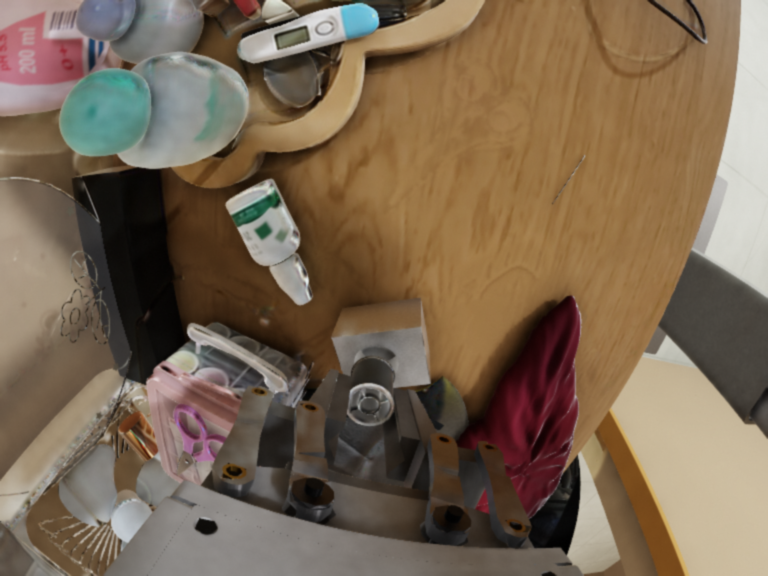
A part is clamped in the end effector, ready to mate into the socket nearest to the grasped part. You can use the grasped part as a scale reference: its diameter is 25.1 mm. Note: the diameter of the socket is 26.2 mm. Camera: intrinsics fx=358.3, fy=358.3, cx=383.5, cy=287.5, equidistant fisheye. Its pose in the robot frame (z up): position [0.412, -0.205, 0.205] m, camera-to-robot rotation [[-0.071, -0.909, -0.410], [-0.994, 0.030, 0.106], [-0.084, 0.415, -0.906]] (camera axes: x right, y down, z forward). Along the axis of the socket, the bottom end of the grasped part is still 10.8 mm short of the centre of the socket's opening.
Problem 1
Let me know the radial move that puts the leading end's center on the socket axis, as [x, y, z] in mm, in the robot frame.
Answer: [0.4, -0.9, 0.0]

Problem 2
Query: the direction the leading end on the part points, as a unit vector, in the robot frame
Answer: [-0.20, 0.07, -0.98]

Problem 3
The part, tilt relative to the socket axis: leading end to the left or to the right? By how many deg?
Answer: 1° left

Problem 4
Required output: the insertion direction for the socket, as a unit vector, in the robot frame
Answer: [0.00, 0.00, -1.00]

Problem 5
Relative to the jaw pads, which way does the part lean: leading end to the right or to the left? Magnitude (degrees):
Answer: 1° right

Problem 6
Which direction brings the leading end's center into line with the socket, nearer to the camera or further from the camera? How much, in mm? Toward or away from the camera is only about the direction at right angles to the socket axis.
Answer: 0.6 mm nearer

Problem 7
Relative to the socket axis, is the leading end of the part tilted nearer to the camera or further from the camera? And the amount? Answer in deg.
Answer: 12° further

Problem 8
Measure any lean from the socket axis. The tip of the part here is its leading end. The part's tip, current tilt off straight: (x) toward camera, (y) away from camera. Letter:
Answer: y
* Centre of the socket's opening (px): [376, 363]
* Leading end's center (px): [372, 375]
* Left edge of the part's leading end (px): [350, 371]
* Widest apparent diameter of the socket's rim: 44 px
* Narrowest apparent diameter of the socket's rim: 35 px
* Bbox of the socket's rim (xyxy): [354, 345, 398, 380]
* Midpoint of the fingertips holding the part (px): [367, 400]
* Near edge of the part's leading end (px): [376, 355]
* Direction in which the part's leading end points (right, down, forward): [0.02, -0.22, 0.98]
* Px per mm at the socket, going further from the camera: 1.3
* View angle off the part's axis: 27°
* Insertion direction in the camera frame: [0.08, -0.41, 0.91]
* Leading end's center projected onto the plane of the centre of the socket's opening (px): [374, 364]
